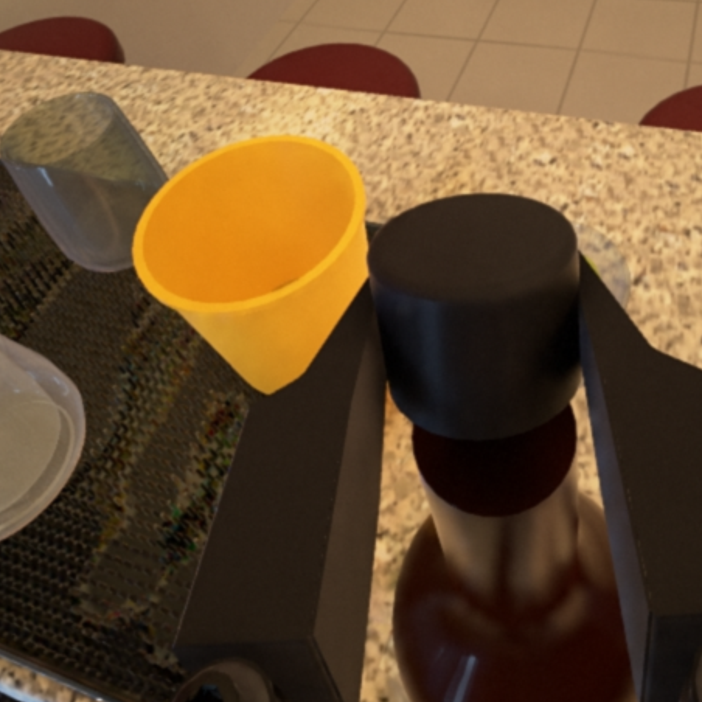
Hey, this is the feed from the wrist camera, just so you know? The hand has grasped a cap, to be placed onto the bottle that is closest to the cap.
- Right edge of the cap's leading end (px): (580, 354)
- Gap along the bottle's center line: 0.0126 m
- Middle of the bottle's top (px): (493, 427)
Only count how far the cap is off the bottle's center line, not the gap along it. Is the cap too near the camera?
No
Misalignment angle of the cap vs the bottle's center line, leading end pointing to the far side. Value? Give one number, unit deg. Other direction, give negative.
-21
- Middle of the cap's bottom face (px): (484, 367)
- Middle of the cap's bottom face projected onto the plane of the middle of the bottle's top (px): (490, 404)
